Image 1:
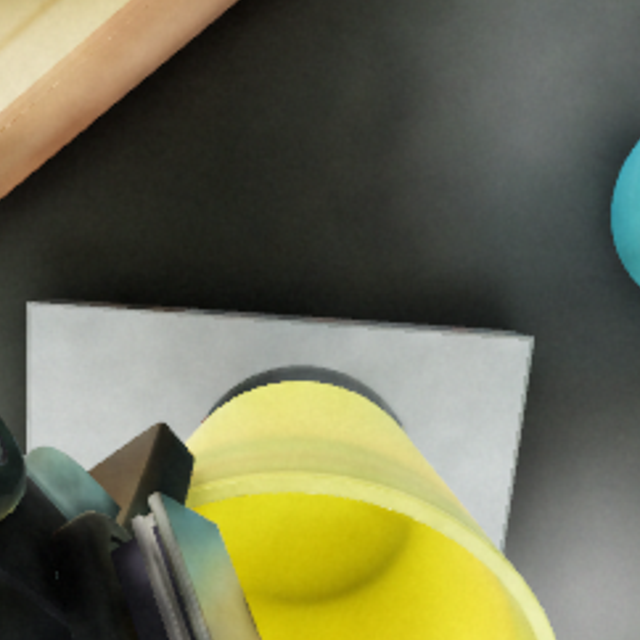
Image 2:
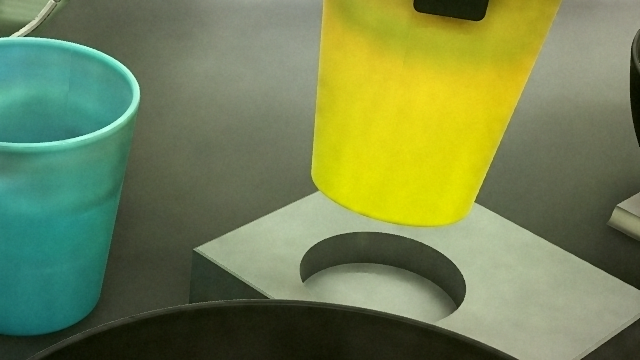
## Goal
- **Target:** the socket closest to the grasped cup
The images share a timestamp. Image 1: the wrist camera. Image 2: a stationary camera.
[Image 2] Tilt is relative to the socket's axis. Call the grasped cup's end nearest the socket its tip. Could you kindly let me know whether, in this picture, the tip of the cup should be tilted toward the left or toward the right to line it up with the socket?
The tip should be tilted toward the right.

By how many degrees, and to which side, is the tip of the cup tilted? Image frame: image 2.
4° to the left

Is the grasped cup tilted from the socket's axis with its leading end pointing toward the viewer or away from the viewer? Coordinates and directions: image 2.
Toward

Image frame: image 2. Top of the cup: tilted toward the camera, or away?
Away

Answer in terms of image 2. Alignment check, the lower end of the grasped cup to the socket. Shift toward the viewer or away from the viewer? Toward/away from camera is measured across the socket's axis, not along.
Away

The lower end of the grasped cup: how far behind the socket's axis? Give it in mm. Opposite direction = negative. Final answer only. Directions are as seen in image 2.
-2.4
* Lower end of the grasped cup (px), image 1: (298, 497)
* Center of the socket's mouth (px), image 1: (300, 478)
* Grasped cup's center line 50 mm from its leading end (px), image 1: (296, 603)
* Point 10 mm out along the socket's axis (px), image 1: (299, 486)
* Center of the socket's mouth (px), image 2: (382, 277)
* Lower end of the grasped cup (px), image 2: (390, 193)
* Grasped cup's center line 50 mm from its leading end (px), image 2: (422, 55)
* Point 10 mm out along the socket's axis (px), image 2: (386, 253)
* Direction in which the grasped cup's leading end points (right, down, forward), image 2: [-0.20, 0.91, 0.37]
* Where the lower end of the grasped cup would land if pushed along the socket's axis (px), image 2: (376, 280)
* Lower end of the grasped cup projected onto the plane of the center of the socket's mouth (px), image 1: (301, 466)

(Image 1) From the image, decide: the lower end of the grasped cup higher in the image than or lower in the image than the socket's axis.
Higher

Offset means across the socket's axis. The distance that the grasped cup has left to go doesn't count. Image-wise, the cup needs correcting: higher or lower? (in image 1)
Lower
